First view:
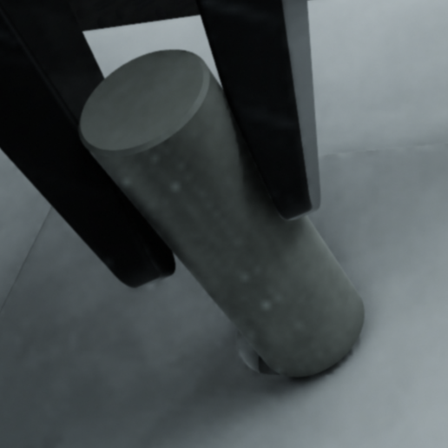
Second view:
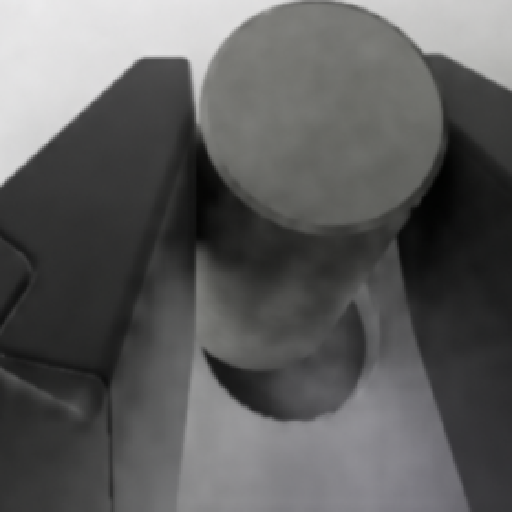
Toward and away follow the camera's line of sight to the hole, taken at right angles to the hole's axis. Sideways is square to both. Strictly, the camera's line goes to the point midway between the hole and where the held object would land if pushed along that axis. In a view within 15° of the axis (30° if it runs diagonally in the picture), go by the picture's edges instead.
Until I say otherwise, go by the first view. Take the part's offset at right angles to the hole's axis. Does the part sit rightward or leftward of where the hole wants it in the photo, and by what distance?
Rightward, 1.8 mm
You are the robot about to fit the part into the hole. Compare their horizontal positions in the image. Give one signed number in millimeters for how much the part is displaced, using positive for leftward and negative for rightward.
-1.8 mm
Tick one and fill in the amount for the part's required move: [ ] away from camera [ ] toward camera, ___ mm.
Away from camera, 4.5 mm
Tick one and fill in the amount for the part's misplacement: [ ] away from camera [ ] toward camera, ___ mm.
Toward camera, 4.5 mm
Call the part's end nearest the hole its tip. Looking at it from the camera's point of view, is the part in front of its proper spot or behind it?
front
